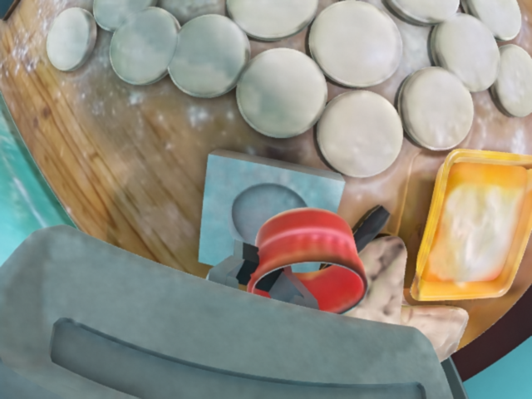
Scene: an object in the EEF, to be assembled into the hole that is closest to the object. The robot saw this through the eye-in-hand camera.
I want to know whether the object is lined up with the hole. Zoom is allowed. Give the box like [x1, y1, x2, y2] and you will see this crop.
[200, 90, 440, 330]
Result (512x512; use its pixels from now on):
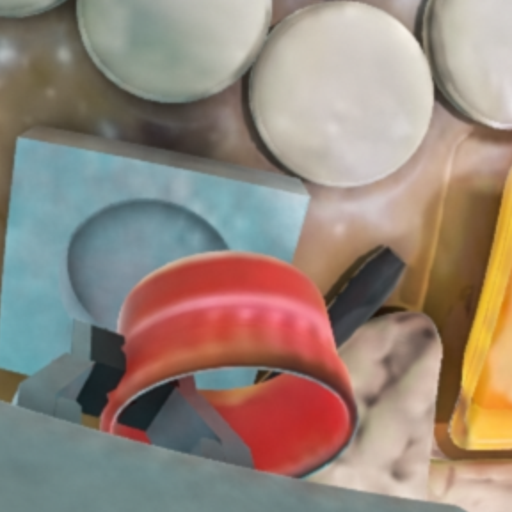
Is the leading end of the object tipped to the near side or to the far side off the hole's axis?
near side
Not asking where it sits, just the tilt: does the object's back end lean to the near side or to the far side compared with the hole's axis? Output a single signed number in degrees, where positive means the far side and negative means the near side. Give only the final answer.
18
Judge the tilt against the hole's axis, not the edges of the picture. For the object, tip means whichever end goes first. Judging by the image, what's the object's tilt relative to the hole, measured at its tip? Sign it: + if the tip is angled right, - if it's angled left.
-5°
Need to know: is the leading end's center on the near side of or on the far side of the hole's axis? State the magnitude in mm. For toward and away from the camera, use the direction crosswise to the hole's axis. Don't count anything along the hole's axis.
7.2 mm to the near side
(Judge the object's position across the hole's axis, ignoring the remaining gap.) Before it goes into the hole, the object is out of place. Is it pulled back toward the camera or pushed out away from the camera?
Pulled back
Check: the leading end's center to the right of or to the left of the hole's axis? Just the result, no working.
right
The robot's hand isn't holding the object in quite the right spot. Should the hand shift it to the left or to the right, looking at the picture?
It should shift it to the left.
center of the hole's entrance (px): (146, 285)
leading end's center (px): (222, 330)
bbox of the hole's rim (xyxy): [57, 198, 237, 362]
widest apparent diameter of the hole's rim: 181 px
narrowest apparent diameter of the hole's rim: 162 px
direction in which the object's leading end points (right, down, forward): [0.04, -0.62, 0.78]
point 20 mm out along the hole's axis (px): (140, 309)
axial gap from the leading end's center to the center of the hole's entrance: 41.9 mm
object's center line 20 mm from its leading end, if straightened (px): (223, 364)
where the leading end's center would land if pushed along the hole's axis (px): (221, 276)
